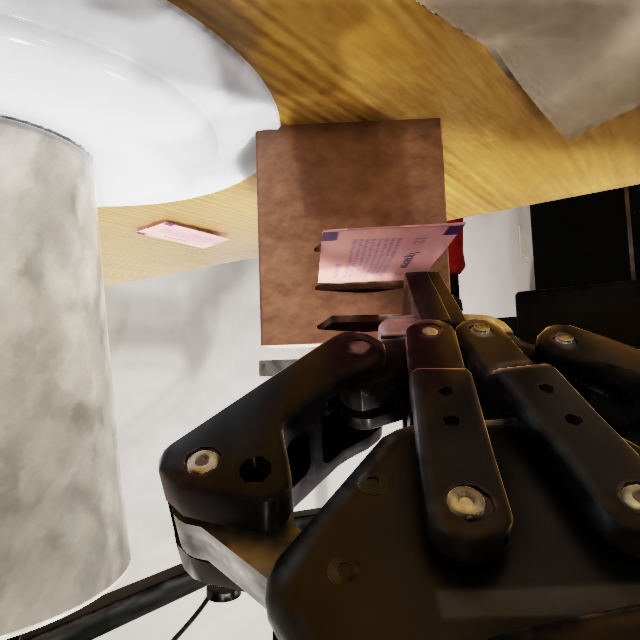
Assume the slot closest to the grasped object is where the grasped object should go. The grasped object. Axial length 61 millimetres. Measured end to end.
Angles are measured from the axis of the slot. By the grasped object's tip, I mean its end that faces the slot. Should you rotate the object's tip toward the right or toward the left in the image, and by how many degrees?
Toward the right, 2°
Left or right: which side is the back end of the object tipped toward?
Right
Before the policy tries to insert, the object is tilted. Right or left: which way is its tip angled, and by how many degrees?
Left, 2 degrees
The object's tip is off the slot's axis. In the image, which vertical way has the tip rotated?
Down
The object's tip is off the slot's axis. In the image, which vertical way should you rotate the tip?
Up
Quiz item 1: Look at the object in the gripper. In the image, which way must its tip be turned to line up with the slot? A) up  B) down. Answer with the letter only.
A
